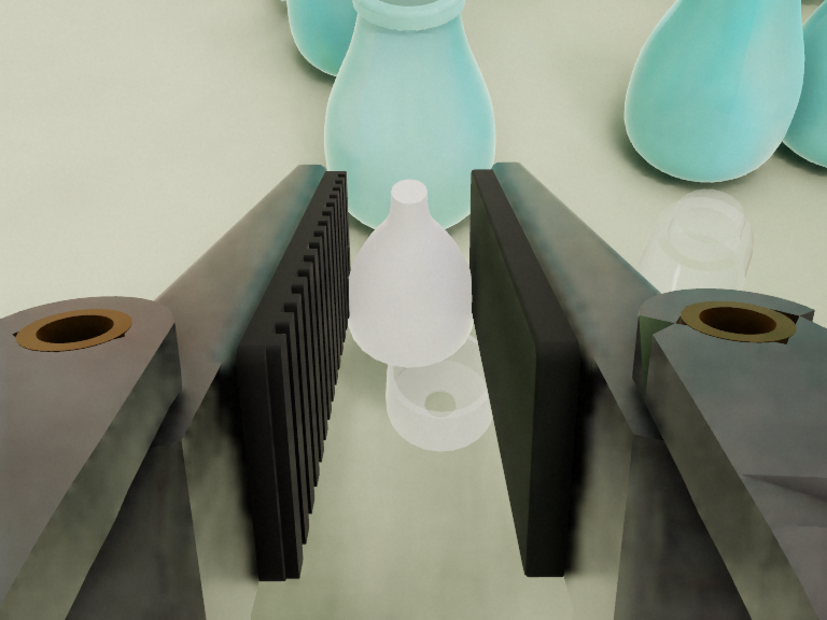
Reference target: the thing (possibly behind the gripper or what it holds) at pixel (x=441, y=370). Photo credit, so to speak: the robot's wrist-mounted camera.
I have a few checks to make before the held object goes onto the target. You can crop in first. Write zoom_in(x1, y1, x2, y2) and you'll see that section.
zoom_in(270, 140, 630, 500)
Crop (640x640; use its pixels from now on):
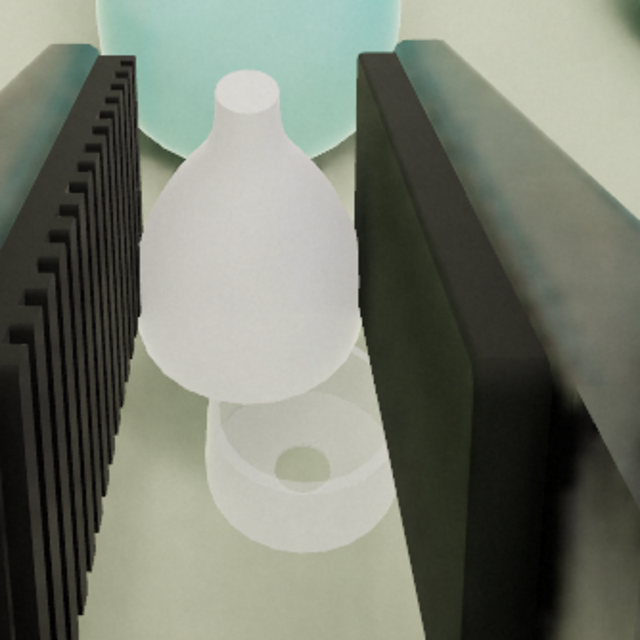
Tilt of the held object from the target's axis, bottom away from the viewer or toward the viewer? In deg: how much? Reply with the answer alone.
0.8° away
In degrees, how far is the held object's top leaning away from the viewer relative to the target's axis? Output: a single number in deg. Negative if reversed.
-0.8
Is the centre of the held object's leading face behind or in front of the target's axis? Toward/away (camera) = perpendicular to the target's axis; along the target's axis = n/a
in front
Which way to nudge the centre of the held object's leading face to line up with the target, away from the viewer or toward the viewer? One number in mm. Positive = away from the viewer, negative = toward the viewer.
2.5
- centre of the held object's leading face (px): (249, 312)
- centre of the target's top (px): (305, 408)
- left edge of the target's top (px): (206, 406)
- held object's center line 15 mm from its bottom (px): (249, 194)
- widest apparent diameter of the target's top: 196 px
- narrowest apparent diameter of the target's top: 160 px
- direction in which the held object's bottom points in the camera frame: [0.00, 0.62, 0.78]
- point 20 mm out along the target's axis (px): (311, 277)
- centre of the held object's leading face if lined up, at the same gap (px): (310, 291)
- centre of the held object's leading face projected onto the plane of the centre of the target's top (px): (250, 428)
